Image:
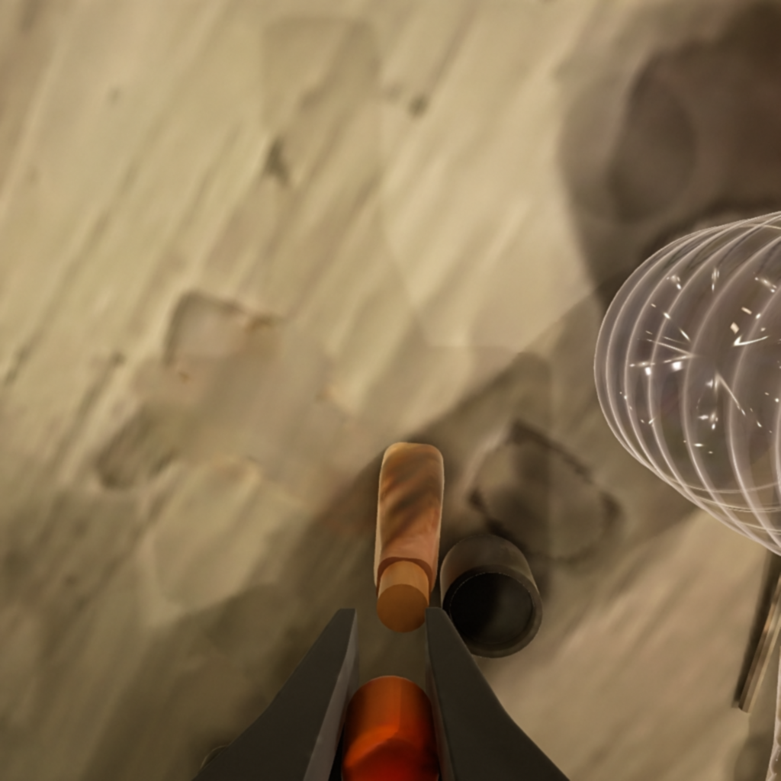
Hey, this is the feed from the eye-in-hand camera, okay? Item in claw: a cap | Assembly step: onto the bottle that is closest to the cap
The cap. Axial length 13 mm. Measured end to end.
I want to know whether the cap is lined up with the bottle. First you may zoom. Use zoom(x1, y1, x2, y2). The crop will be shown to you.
zoom(200, 451, 530, 781)
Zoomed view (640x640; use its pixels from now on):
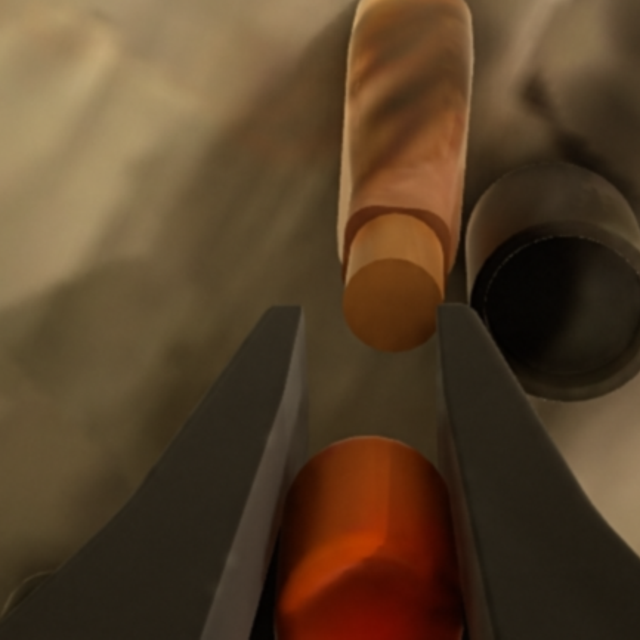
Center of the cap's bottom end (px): [368, 512]
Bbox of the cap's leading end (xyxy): [282, 428, 454, 596]
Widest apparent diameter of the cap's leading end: 172 px
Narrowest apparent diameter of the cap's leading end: 167 px
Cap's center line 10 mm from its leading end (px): [368, 601]
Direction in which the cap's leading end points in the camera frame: [0.00, -0.04, 1.00]
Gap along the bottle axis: 22.3 mm
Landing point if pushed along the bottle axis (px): [382, 347]

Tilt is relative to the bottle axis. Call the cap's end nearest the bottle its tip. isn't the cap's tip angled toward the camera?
no

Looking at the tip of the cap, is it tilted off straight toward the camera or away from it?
Away

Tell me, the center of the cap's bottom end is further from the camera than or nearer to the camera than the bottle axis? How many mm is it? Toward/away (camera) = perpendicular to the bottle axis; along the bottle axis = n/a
Further, 4.2 mm

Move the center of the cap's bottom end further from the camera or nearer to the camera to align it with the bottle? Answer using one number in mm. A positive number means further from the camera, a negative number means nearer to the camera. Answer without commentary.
-4.2

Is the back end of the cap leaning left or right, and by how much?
Right, 3°
